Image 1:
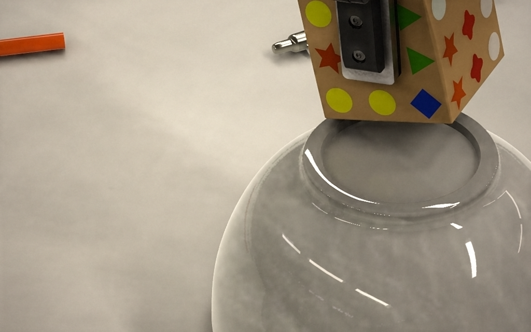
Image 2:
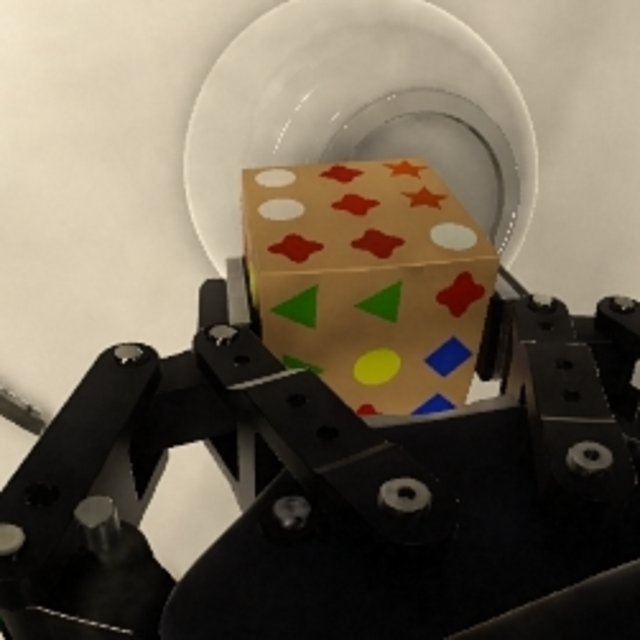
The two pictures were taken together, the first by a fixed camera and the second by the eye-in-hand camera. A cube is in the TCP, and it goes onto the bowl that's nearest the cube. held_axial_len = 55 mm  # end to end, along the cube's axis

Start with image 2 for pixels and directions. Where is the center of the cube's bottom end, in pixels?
[331, 243]
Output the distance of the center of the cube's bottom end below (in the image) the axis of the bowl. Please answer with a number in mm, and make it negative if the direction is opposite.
9
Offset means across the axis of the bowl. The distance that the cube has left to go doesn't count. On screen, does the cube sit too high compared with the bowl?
No
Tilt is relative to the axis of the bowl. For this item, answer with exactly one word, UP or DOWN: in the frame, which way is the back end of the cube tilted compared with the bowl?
DOWN
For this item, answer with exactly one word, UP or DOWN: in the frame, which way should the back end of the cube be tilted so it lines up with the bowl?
UP
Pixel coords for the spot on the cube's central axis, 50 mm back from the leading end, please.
[370, 353]
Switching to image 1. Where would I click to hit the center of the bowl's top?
[400, 160]
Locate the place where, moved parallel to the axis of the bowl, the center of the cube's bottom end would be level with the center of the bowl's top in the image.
[416, 110]
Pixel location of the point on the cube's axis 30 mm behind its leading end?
[400, 19]
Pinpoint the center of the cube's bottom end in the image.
[416, 88]
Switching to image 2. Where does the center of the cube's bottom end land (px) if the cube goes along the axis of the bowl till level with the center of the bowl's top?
[324, 234]
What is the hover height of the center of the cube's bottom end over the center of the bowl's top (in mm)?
10 mm
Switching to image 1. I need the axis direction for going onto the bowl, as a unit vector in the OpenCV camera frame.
[0.03, 0.80, 0.60]
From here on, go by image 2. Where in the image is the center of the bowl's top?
[419, 203]
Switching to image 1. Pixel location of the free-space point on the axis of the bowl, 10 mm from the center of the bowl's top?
[400, 138]
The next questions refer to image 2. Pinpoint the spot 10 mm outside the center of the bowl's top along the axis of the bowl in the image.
[430, 210]
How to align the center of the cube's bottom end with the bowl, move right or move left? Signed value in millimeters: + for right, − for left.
31
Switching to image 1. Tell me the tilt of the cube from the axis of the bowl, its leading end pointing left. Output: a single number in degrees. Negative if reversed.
-13
